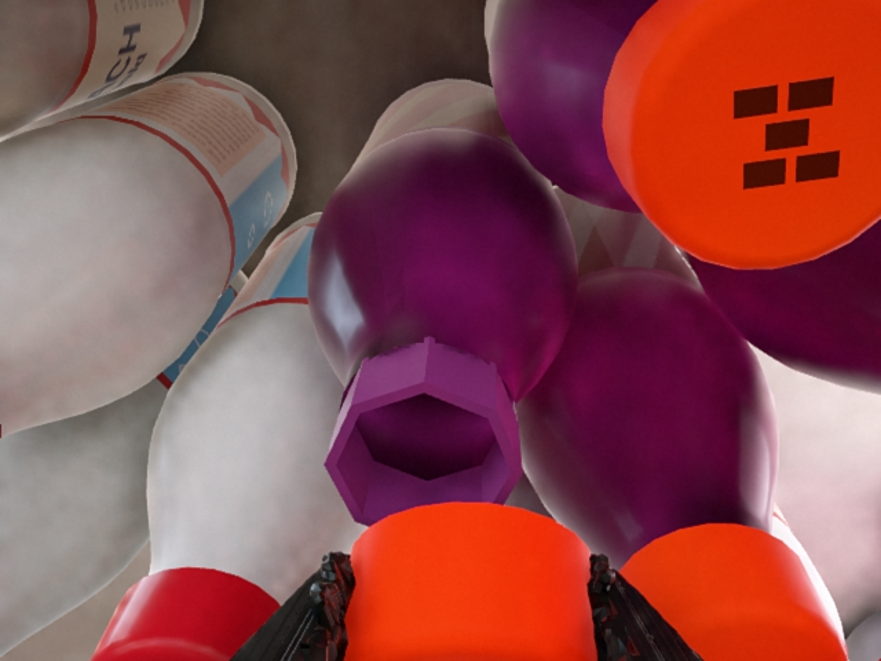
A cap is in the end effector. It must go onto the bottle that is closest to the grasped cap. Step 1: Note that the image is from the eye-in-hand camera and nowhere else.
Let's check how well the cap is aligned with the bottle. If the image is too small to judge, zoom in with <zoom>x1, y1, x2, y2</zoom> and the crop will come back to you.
<zoom>200, 231, 630, 661</zoom>
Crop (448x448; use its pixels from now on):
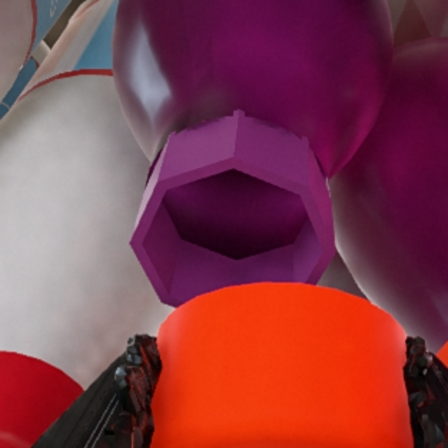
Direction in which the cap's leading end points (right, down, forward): [0.04, -0.70, 0.71]

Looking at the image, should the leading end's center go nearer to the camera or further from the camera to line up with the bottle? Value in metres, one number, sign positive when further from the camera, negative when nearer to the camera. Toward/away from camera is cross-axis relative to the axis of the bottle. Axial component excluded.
-0.0105

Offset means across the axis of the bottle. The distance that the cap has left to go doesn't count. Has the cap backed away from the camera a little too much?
Yes
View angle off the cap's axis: 62°
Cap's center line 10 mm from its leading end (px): [280, 437]
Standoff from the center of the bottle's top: 0.0062 m

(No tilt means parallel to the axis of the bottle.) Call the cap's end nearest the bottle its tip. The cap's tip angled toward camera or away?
toward

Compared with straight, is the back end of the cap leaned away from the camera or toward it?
Away from the camera
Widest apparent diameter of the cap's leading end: 255 px
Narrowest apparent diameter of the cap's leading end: 127 px
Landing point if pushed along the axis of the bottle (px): [281, 318]
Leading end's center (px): [281, 353]
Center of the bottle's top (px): [231, 247]
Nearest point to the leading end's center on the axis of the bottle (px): [228, 279]
